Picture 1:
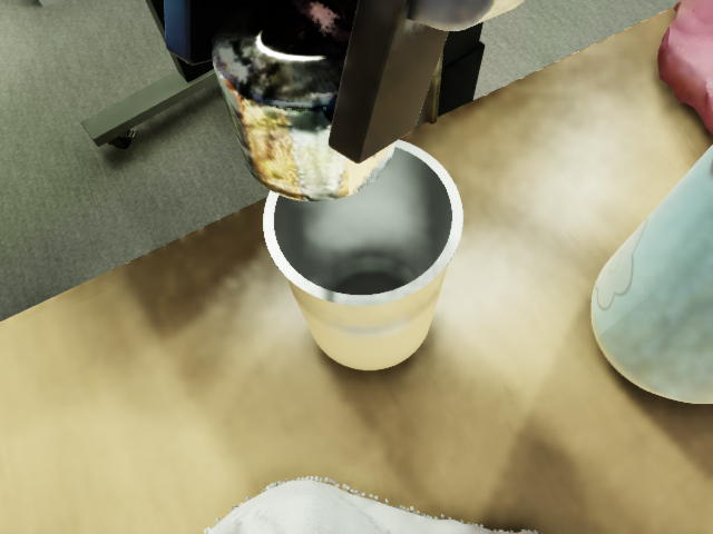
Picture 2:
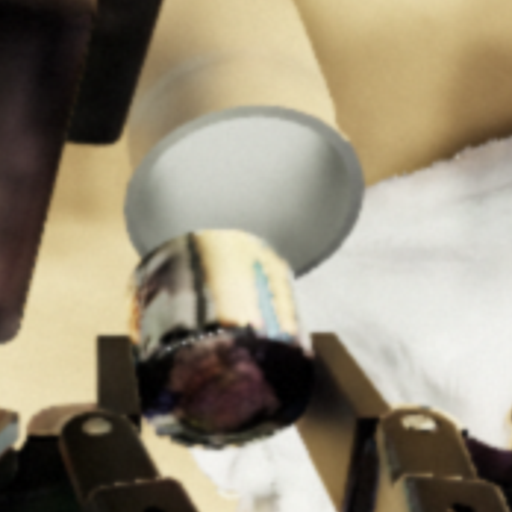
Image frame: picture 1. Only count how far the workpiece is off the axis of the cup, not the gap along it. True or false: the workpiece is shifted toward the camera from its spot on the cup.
False

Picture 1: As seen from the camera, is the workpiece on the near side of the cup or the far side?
far

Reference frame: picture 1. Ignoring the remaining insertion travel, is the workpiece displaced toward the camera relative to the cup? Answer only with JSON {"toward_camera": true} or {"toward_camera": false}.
{"toward_camera": false}

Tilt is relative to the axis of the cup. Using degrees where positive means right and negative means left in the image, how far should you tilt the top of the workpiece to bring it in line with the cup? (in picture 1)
-3°

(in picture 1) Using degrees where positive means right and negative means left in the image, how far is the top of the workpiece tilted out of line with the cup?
3°

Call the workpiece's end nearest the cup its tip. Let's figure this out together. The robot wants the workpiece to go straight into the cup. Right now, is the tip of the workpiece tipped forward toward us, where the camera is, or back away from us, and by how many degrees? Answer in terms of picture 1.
Forward toward us, 2 degrees.

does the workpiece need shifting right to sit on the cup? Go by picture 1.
yes
